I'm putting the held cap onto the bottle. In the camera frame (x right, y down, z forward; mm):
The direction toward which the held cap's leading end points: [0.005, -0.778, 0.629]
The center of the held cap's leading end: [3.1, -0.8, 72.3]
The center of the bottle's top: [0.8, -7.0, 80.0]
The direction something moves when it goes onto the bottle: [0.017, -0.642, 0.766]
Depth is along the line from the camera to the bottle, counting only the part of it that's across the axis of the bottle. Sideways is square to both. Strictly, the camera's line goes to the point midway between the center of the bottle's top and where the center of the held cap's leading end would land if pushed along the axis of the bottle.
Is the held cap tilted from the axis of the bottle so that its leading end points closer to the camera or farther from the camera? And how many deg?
11.1° closer

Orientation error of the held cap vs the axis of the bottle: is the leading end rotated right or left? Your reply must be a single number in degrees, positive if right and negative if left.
-0.4

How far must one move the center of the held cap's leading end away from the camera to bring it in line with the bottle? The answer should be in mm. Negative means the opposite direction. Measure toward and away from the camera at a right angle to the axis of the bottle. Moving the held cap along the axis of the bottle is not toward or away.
0.2

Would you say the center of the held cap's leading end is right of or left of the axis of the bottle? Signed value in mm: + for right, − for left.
2.5
